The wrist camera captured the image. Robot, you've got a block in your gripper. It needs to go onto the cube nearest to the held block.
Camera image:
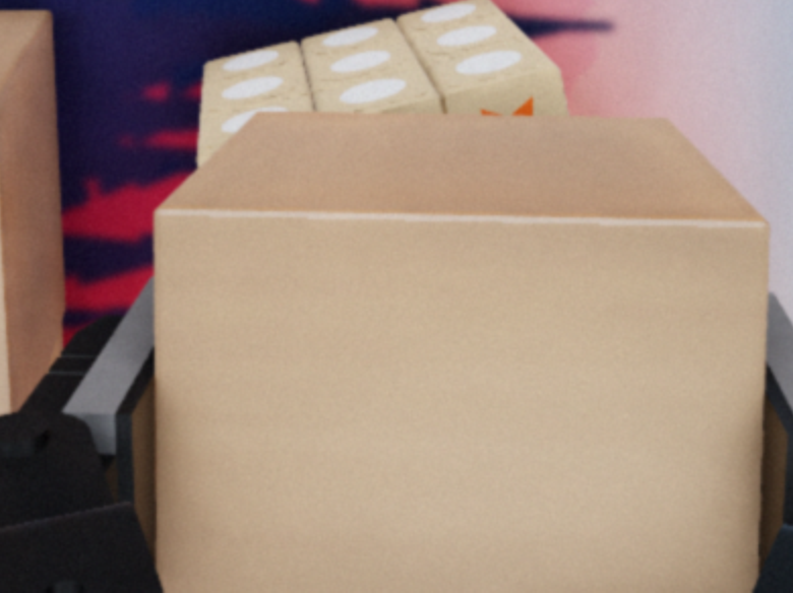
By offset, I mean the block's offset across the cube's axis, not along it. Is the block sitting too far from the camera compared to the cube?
Yes
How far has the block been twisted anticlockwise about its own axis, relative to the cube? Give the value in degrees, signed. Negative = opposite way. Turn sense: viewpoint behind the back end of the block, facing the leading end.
-13
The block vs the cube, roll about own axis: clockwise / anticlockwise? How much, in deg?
clockwise, 13 degrees
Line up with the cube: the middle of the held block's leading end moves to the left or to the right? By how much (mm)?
left, 3.6 mm
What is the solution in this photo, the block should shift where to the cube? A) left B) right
A
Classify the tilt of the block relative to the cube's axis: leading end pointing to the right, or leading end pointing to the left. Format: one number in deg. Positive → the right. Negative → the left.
7
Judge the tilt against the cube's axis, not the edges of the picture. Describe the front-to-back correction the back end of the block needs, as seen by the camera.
Leaning away from the camera
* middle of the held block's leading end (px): [458, 316]
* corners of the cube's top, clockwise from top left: [192, 157], [561, 64], [625, 392], [282, 487]
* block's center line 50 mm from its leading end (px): [455, 468]
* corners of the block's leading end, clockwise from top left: [254, 110], [671, 117], [660, 521], [254, 508]
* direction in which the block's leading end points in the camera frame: [0.05, -0.08, 1.00]
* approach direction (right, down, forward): [-0.14, -0.20, 0.97]
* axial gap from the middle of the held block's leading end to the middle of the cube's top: 10.8 mm
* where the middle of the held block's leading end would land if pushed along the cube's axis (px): [446, 285]
